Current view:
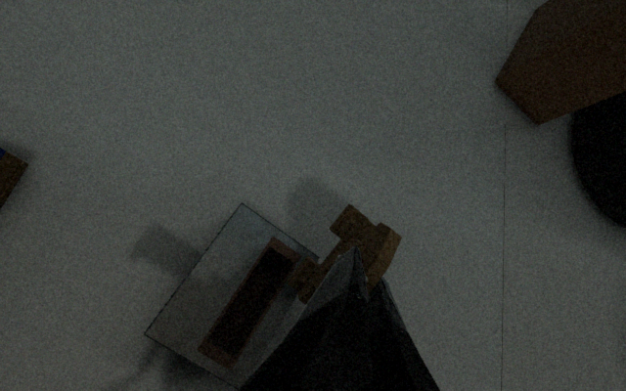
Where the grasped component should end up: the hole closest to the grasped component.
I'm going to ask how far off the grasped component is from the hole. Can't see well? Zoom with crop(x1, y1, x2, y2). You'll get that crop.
crop(140, 21, 510, 391)
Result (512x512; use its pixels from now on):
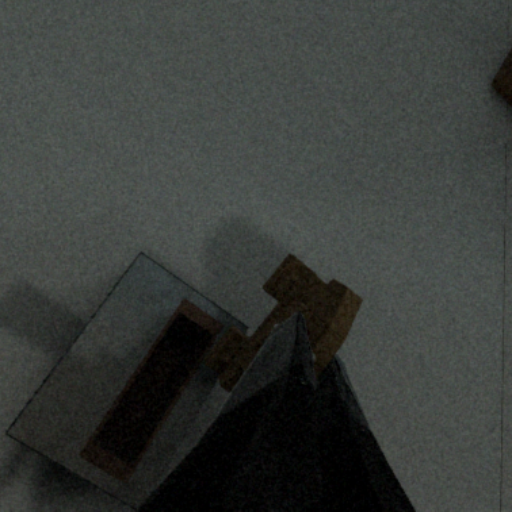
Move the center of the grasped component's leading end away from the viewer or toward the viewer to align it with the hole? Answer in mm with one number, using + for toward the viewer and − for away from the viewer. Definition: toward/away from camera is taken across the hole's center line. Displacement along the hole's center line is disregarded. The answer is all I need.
26.9
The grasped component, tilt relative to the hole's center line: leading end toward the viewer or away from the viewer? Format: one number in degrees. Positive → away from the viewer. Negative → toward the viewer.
2.7
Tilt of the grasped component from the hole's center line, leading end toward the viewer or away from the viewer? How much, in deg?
2.7° away
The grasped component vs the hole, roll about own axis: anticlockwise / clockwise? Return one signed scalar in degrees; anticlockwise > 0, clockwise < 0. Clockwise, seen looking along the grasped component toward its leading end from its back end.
-0.6
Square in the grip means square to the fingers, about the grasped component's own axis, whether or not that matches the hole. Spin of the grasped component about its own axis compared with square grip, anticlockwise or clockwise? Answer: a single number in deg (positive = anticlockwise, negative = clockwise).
-1.2
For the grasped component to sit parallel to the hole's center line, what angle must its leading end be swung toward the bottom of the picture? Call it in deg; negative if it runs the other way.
23.0
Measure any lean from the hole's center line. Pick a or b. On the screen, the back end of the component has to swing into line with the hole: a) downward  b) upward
b
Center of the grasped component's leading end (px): [258, 314]
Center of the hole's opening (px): [157, 385]
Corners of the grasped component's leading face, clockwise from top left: [289, 252], [312, 271], [228, 375], [203, 358]
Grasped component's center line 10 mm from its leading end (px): [266, 325]
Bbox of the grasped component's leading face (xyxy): [203, 252, 312, 375]
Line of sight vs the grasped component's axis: 25.6°
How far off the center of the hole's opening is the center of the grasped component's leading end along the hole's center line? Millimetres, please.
Unclear when looking along the axis: roughly 9 to 26 mm. A side view would help.
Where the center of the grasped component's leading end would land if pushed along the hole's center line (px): [240, 316]
